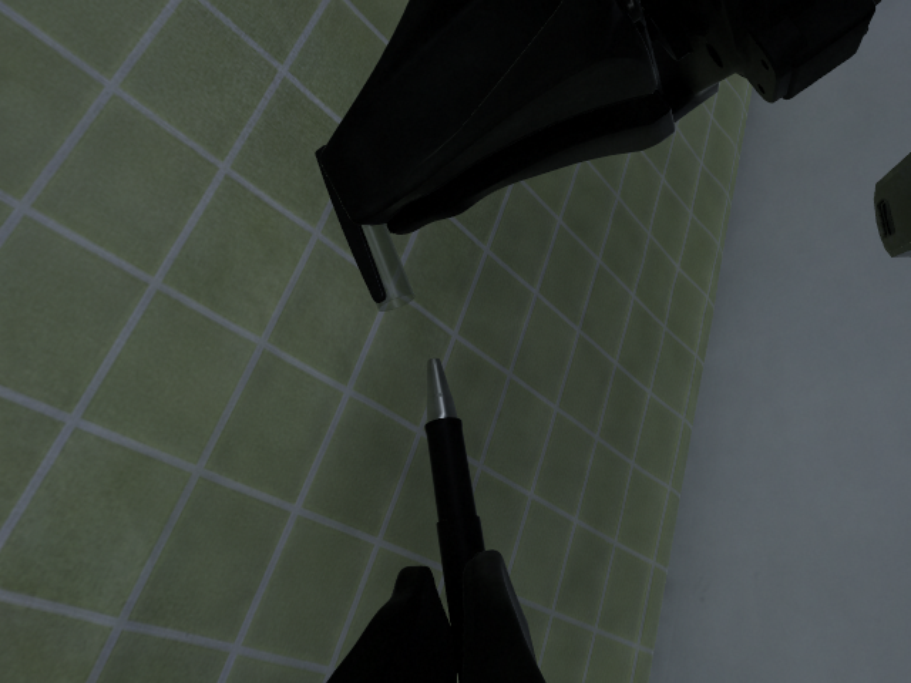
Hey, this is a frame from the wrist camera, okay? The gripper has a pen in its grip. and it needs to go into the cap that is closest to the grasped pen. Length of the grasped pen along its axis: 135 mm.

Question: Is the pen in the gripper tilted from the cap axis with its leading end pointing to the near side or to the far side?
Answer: Far side
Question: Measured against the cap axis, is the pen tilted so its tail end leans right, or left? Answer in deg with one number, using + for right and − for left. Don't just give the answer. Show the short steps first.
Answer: Leading end at (433, 360)
30 mm back along its center line: (452, 488)
If it were straight, that would be at (482, 481)
The difference has a component of 29.3 px left
At about 4.54 px/mm, that's 29.3 / 4.54 = 6.5 mm
Its tail end leans asin(6.5 / 30) = 13° that way, so its leading end points right
=> -13
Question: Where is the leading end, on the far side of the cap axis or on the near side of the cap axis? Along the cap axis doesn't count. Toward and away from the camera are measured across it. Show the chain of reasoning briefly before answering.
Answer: Leading end at (433, 360), cap at (396, 303)
Gap along the axis ≈ 17.2 mm
Pushed straight in, it lands at (407, 294)
Its miss has a component of 4.8 px to the near side
Scale that way ≈ 1.05 px/mm
Offset = 4.8 / 1.05 = 4.6 mm
=> Near side
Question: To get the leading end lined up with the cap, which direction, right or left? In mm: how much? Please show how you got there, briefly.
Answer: Leading end at (433, 360), cap at (396, 303)
Gap along the axis ≈ 17.2 mm
Pushed straight in, it lands at (407, 294)
Its miss has a component of 12.7 px right
Scale that way ≈ 4.13 px/mm
Offset = 12.7 / 4.13 = 3.1 mm
=> Left, 3.1 mm
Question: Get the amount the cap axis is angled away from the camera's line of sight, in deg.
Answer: 76 deg
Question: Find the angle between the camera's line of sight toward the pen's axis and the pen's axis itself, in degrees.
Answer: 68 deg
